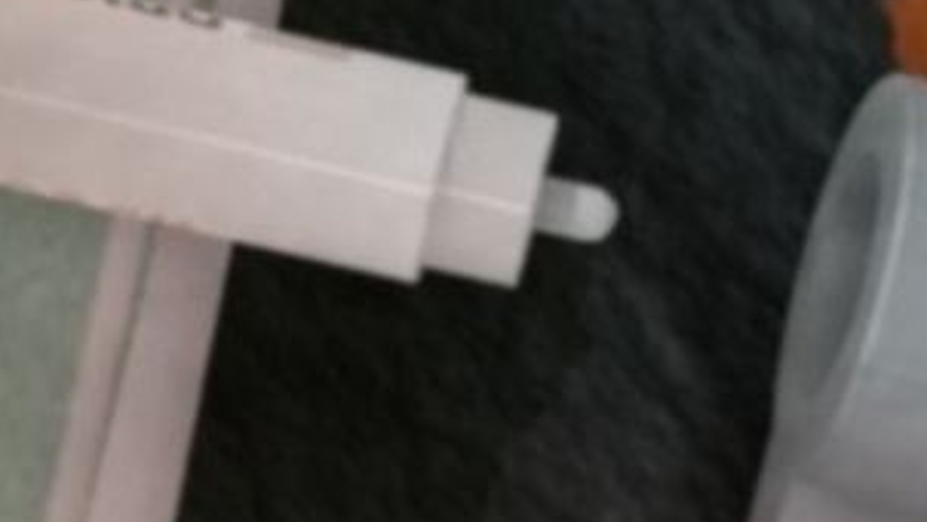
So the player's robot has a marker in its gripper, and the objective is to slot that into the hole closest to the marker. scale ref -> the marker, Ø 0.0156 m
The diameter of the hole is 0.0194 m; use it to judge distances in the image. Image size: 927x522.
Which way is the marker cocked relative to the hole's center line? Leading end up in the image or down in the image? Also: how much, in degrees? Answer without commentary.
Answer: 1° up
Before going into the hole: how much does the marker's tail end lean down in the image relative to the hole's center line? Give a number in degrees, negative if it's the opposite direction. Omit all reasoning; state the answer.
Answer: 1
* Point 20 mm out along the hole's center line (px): (583, 207)
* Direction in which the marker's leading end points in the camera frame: [0.97, 0.23, 0.06]
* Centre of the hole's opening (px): (838, 274)
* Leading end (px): (615, 219)
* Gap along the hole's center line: 17.5 mm
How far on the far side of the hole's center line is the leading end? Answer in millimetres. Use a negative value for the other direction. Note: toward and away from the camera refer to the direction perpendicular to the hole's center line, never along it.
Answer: -0.2
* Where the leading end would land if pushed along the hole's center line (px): (838, 278)
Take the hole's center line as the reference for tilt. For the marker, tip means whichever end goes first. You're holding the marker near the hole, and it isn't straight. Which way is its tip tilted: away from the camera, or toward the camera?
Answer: toward
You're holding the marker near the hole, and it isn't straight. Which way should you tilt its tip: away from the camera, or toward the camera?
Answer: away
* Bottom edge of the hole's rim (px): (805, 400)
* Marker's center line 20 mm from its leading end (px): (351, 157)
